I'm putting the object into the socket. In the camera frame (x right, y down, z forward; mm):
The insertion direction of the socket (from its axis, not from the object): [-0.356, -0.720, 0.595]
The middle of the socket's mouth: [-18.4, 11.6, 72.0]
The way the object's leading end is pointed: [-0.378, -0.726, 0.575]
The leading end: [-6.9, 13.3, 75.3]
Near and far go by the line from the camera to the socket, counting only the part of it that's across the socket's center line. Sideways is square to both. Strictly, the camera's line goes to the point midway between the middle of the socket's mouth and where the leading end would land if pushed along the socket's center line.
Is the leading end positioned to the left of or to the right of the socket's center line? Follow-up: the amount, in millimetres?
10.9 mm right
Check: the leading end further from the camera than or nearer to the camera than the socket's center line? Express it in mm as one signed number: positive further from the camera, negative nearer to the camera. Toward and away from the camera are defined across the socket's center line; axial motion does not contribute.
3.8
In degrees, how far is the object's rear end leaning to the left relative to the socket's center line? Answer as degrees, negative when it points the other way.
-1
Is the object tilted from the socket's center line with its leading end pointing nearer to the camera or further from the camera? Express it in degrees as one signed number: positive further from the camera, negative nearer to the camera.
-1
